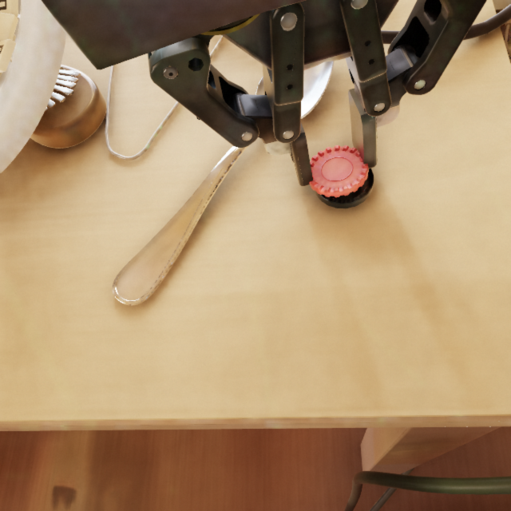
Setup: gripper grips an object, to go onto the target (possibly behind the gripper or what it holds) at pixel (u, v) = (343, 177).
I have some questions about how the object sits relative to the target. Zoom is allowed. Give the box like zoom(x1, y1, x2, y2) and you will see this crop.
zoom(280, 130, 400, 250)
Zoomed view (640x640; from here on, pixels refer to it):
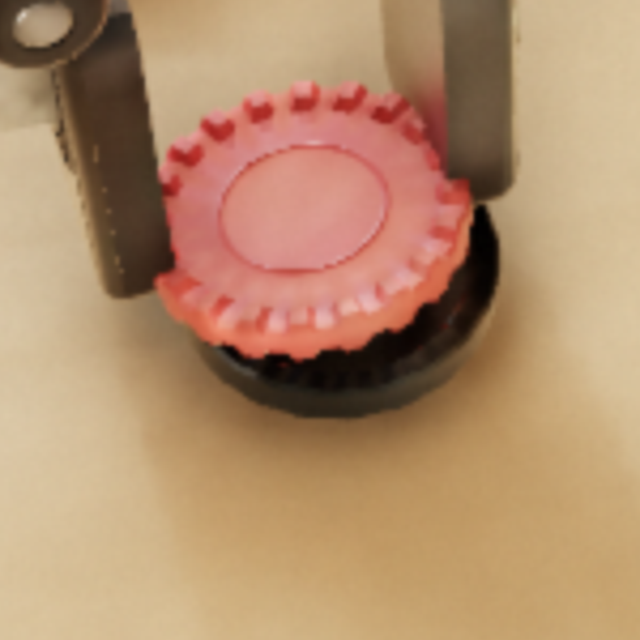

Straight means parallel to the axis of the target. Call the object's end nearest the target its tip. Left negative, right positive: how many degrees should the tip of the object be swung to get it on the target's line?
-6°

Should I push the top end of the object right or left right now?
Right

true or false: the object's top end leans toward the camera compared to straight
false

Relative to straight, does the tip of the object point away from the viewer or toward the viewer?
toward
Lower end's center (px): (306,235)
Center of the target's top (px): (336,255)
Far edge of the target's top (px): (337,123)
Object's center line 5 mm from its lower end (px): (301,201)
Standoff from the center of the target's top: 3.3 mm
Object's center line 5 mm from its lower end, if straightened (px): (306,205)
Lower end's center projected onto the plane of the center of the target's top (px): (306,253)
